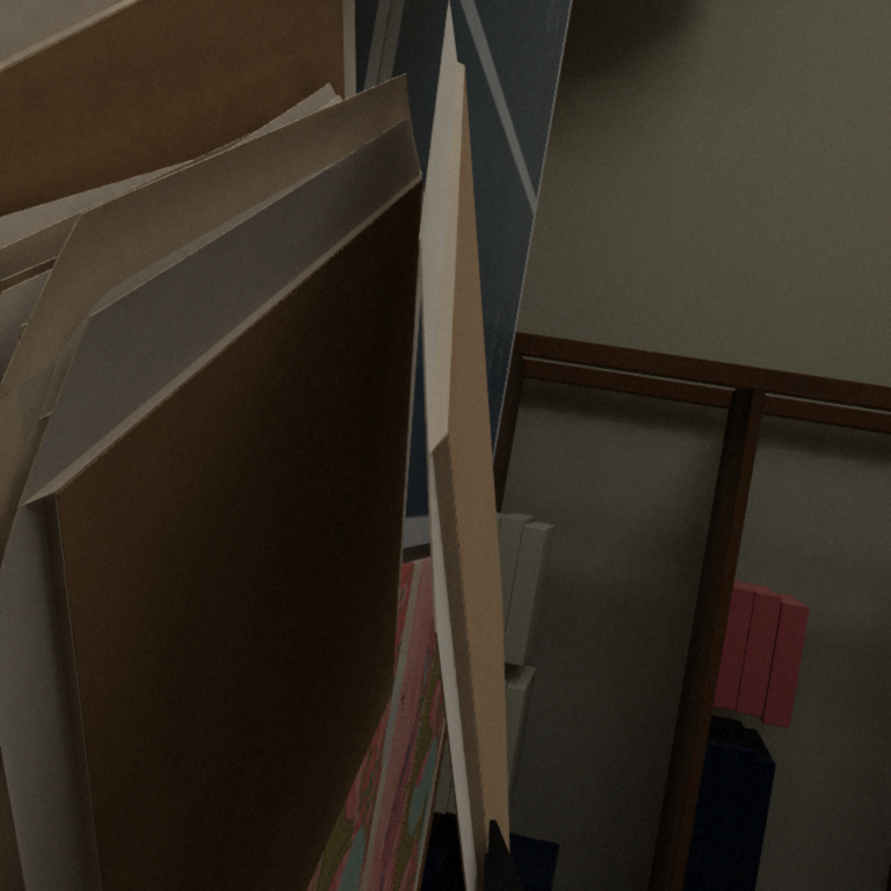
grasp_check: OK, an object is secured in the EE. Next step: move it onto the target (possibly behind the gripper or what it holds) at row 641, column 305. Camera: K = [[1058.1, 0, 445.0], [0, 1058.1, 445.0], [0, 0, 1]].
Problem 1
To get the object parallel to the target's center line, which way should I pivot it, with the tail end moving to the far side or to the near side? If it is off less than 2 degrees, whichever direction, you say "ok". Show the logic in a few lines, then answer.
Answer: If it were straight, the object would be seen about 83° from end-on
It's seen about 88° from end-on
Its tail end leans 88 - 83 = 5° to the far side, so its leading end points to the near side
So: Near side

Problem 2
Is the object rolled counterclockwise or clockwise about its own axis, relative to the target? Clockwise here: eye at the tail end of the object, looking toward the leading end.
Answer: Counterclockwise

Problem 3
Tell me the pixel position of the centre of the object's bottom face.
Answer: (476, 559)

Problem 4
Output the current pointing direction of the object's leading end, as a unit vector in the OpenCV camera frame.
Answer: [-1.00, 0.06, 0.07]

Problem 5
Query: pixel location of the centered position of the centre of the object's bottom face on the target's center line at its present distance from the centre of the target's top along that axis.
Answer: (457, 673)

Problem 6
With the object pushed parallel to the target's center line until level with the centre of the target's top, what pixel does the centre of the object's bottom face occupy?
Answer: (325, 531)
